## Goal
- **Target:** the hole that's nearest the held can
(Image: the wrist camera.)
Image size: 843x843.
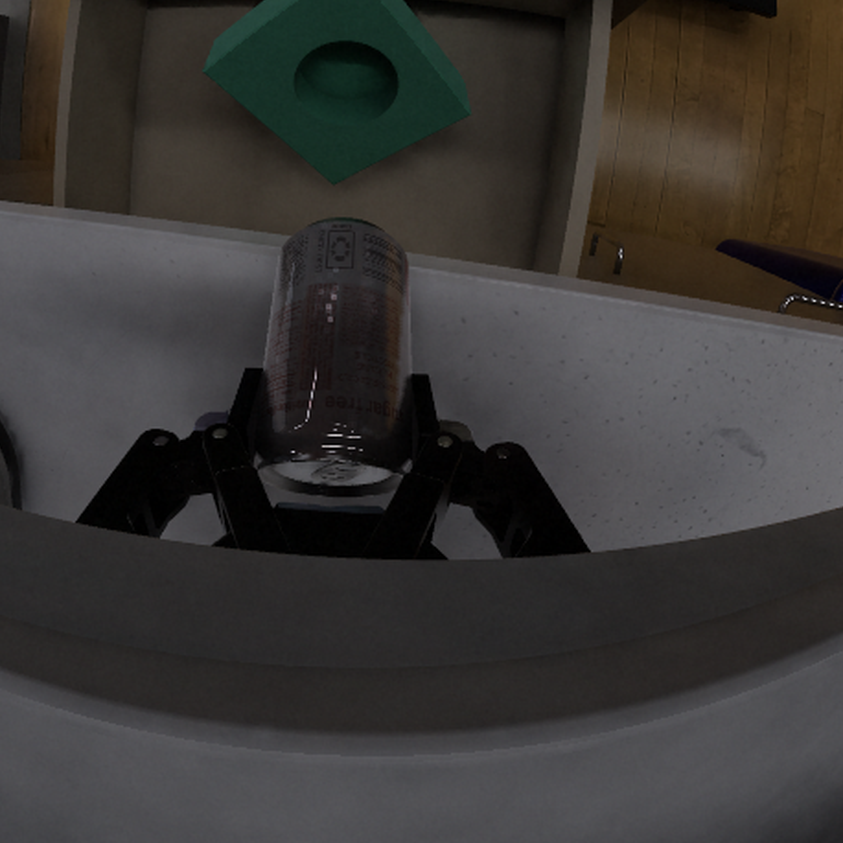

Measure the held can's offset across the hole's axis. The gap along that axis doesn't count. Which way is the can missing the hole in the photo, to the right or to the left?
It's missing it to the right.

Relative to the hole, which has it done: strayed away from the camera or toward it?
away

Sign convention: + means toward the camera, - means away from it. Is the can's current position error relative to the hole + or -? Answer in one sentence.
The error is -.
